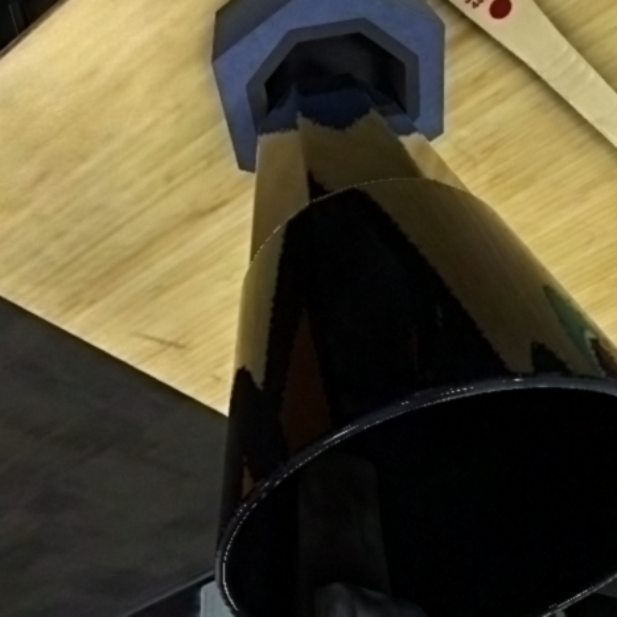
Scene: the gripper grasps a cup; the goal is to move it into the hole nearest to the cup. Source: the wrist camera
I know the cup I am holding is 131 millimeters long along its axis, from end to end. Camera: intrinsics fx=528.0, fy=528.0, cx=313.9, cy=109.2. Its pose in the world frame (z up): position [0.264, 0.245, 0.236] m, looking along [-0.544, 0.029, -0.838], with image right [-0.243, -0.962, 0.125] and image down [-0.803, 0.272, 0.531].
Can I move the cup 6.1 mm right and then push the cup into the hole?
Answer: No. Tilt the cup's tail end 6° away from the camera, pivoting on its leading end. Then make that move, and push it straight in.
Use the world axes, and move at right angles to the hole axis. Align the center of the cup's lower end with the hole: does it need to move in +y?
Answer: No
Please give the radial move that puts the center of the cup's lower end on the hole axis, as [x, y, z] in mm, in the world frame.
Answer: [0.0, -6.1, 0.0]
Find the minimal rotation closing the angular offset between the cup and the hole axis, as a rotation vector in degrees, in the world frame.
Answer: [-2, -6, 0]
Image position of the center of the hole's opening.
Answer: (336, 101)
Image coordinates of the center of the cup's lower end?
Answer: (330, 137)
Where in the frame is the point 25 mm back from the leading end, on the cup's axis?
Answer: (342, 174)
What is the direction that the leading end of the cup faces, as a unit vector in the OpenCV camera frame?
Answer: [-0.13, -0.44, 0.89]
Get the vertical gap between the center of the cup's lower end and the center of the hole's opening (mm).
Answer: 23.0
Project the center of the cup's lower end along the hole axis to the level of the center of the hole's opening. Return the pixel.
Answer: (322, 105)
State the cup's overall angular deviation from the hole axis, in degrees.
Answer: 6
